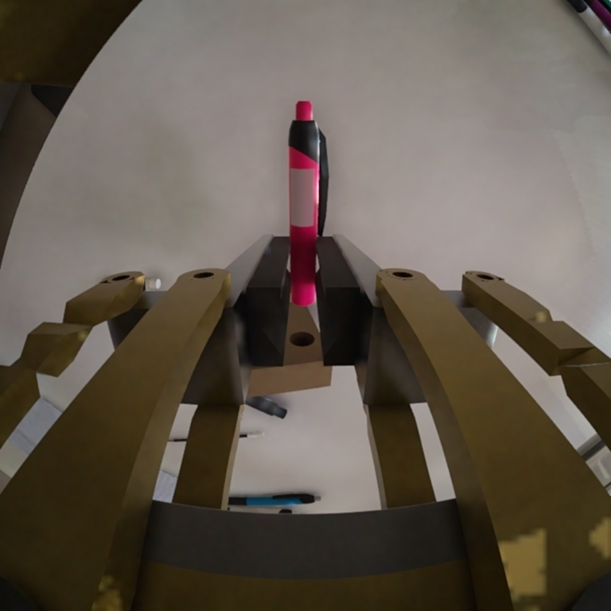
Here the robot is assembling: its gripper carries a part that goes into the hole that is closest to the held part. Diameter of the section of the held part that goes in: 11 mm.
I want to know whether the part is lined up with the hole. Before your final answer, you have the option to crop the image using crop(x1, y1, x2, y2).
crop(210, 190, 410, 390)
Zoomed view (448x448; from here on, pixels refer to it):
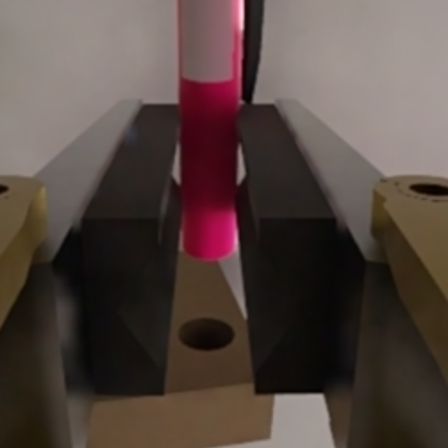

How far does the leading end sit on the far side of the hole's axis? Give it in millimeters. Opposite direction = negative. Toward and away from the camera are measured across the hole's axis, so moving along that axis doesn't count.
-0.3

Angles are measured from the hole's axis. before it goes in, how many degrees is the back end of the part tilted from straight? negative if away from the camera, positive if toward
+7°

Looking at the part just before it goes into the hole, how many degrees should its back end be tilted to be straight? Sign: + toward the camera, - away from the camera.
-7°
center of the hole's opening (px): (206, 333)
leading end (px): (208, 244)
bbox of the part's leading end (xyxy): [181, 228, 235, 260]
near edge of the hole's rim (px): (205, 351)
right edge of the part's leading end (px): (235, 244)
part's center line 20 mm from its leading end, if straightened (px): (210, 150)
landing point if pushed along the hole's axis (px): (206, 334)
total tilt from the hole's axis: 7°
